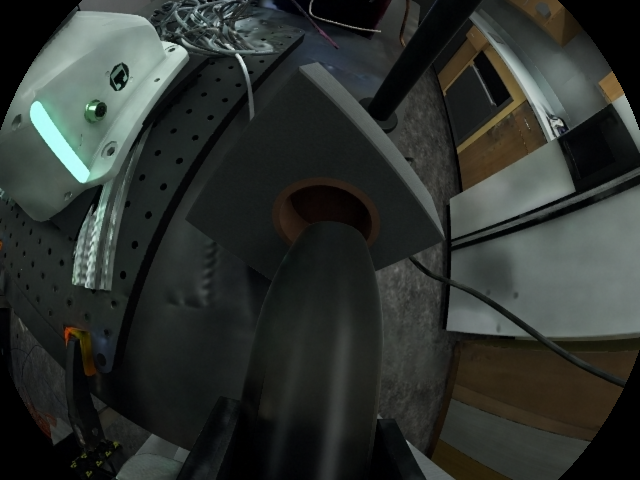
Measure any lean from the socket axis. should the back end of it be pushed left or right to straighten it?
left
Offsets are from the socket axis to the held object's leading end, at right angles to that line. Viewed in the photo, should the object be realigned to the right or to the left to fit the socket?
Left
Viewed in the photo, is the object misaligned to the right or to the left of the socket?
Right
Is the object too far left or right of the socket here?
right
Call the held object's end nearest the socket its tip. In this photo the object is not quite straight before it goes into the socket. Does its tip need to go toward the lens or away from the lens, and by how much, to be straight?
Away from the lens, 9.1°
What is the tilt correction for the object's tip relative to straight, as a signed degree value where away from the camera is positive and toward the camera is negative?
+9.1°
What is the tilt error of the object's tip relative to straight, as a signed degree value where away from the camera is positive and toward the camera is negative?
-9.1°
